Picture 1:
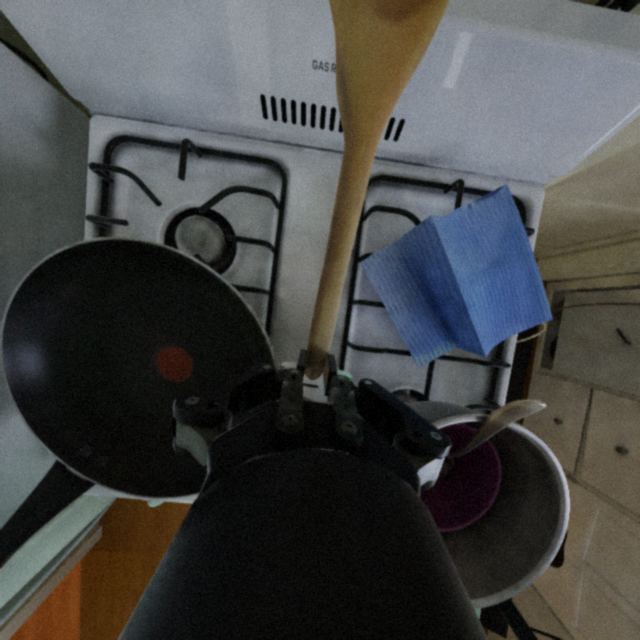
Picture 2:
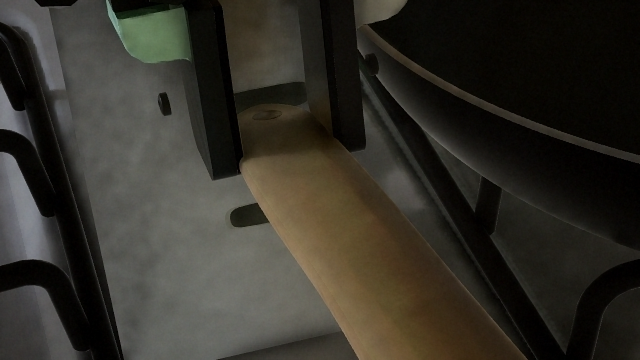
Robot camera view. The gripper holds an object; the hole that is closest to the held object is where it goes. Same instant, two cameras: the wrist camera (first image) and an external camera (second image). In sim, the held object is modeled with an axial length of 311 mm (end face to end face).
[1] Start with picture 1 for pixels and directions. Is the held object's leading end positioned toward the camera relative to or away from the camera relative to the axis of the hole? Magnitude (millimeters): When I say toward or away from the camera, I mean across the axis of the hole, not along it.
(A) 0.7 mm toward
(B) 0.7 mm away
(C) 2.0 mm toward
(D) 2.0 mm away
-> C
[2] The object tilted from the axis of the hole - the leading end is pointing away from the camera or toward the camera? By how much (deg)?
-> away, 21 degrees
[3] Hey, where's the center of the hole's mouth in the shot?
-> [308, 385]
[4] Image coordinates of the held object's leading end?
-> [312, 378]
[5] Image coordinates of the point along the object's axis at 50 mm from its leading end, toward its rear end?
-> [320, 333]
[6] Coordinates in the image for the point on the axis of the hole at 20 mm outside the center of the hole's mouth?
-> [311, 365]
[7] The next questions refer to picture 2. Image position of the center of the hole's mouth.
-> [263, 100]
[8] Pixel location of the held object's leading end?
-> [260, 116]
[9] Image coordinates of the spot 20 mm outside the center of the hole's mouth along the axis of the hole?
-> [284, 153]
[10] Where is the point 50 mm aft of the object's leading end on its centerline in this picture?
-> [314, 185]
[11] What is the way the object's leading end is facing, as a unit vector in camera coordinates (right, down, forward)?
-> [-0.24, -0.29, 0.93]
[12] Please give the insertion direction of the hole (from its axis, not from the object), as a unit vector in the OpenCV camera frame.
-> [-0.26, -0.61, 0.75]
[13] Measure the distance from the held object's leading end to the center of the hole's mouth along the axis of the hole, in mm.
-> 8.5 mm
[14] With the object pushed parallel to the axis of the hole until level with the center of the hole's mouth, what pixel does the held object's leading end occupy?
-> [252, 94]
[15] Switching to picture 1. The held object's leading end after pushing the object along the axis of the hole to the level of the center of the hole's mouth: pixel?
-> [310, 386]
